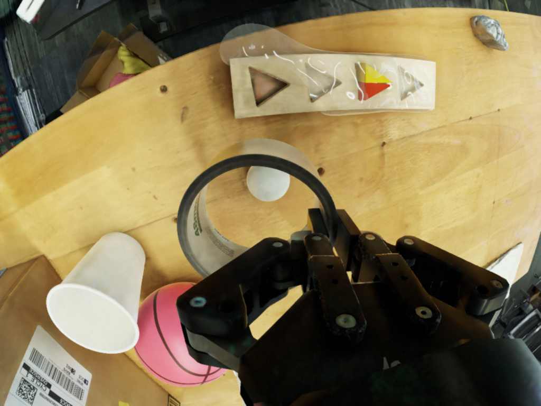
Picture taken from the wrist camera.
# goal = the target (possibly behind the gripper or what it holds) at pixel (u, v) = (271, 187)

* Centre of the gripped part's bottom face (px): (258, 200)
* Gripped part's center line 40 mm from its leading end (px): (254, 226)
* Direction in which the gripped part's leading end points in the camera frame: [0.02, -0.38, 0.92]
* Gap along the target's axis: 40 mm
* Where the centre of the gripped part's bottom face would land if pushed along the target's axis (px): (252, 181)
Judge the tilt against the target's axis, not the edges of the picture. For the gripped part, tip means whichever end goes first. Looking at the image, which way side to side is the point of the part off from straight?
Right
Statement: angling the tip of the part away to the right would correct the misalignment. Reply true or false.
false
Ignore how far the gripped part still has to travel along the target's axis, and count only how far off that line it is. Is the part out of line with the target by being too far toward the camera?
Yes
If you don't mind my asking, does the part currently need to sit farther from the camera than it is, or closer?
farther
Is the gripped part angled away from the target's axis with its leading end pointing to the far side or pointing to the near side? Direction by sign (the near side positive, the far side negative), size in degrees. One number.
-6
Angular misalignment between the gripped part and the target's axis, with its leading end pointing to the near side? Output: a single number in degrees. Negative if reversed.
-6
